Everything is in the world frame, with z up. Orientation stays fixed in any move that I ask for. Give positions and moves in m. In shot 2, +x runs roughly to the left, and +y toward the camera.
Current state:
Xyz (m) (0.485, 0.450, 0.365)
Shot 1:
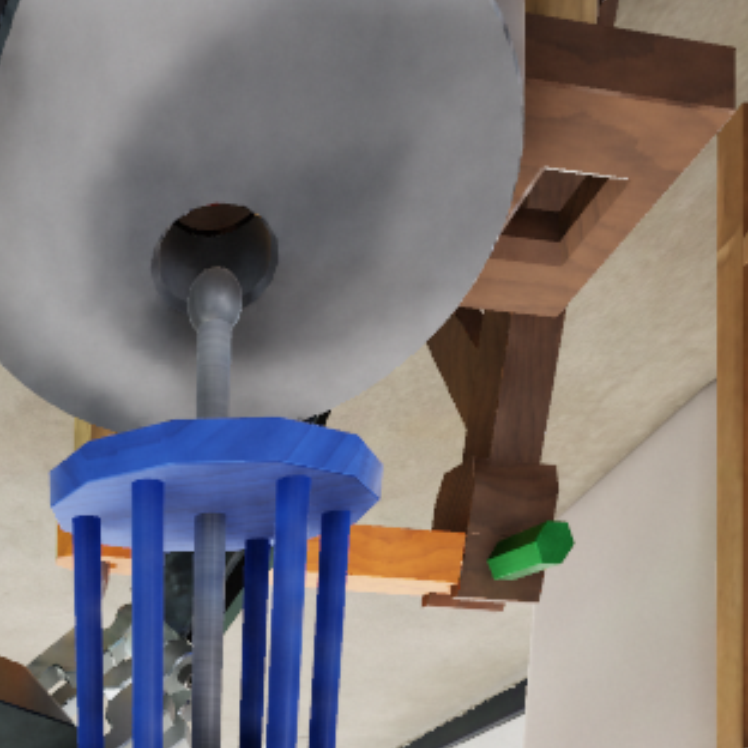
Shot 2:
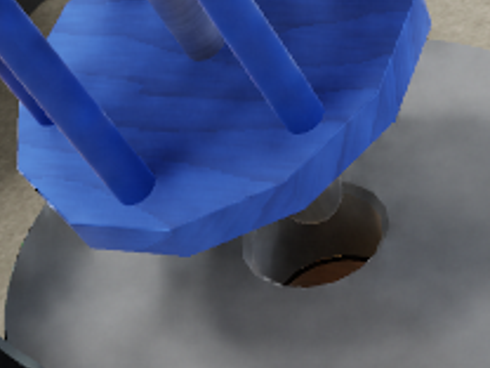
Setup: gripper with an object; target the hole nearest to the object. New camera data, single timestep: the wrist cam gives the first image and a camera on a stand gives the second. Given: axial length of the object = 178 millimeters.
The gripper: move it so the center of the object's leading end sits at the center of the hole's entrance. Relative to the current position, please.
(0.002, 0.001, -0.003)
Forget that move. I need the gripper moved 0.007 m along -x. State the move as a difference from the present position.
(-0.007, 0.000, 0.000)
